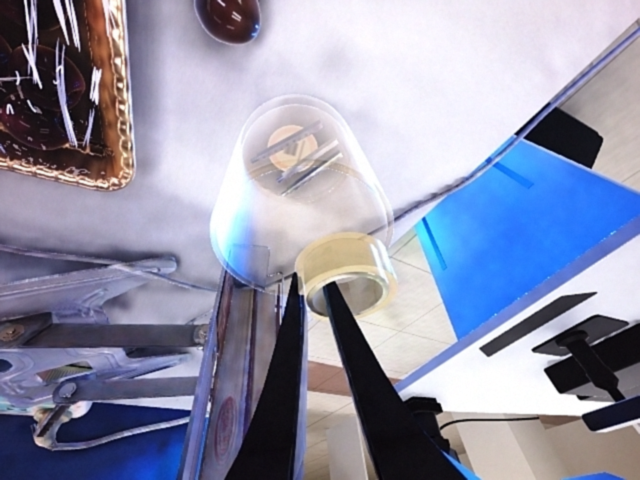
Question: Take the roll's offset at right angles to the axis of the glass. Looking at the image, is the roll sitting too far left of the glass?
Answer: No

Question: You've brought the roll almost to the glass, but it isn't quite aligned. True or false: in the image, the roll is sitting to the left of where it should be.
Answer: False

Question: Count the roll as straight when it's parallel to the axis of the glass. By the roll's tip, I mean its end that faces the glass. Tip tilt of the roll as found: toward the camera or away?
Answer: As found, the tip is tilted 3° toward the camera.

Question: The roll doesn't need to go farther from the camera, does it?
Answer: No, it doesn't.

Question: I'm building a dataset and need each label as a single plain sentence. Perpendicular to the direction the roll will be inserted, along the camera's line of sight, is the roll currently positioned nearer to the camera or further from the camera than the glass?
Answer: It is positioned further from the camera.

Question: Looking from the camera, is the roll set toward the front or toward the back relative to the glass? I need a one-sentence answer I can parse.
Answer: It is set toward the back.
